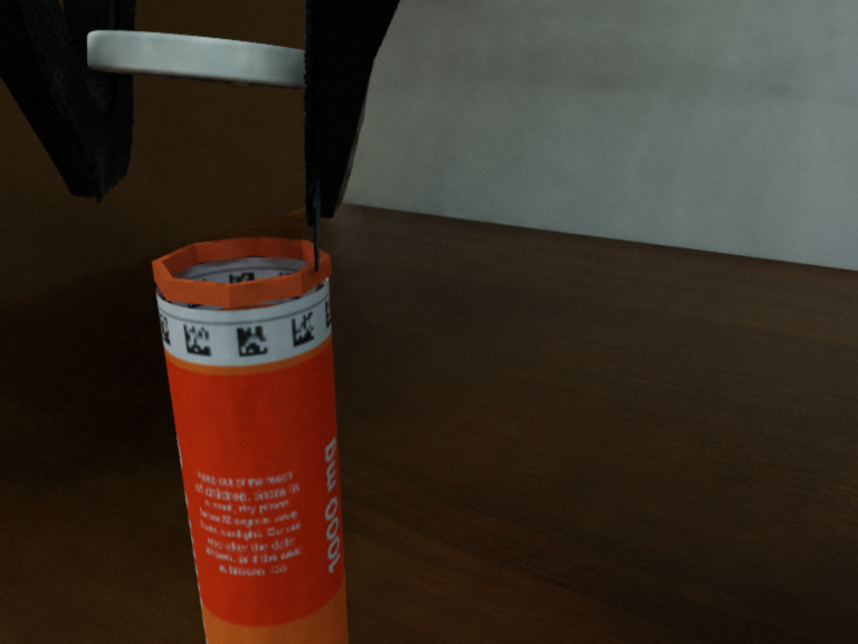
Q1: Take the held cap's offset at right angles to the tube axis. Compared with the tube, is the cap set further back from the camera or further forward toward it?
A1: Further forward

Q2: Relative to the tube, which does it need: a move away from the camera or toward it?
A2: away

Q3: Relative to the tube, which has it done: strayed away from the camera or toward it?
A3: toward

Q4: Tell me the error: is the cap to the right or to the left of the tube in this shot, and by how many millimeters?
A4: To the left, 2 millimeters

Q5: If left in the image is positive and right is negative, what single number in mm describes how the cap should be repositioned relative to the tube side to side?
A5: -2 mm

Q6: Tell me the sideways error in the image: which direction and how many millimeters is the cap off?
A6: Left, 2 mm

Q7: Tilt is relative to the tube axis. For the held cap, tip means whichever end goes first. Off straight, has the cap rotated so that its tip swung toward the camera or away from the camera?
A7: Toward the camera

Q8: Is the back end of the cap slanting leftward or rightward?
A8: It slants rightward.
